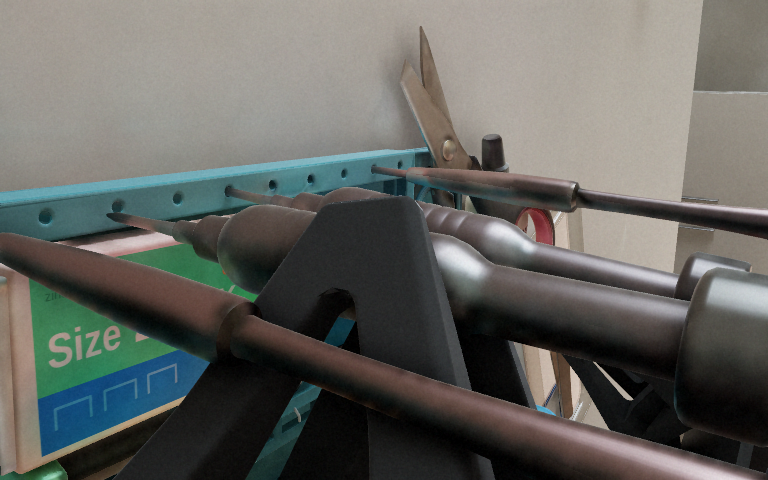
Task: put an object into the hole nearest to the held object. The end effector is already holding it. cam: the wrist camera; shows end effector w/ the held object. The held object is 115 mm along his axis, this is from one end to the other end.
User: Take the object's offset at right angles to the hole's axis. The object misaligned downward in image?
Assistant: Yes
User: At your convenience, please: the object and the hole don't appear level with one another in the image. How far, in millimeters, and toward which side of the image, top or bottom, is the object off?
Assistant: Toward the bottom, 1.8 mm
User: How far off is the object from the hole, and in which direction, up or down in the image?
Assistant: 1.8 mm down
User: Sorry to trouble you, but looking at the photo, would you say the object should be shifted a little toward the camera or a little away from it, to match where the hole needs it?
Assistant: away
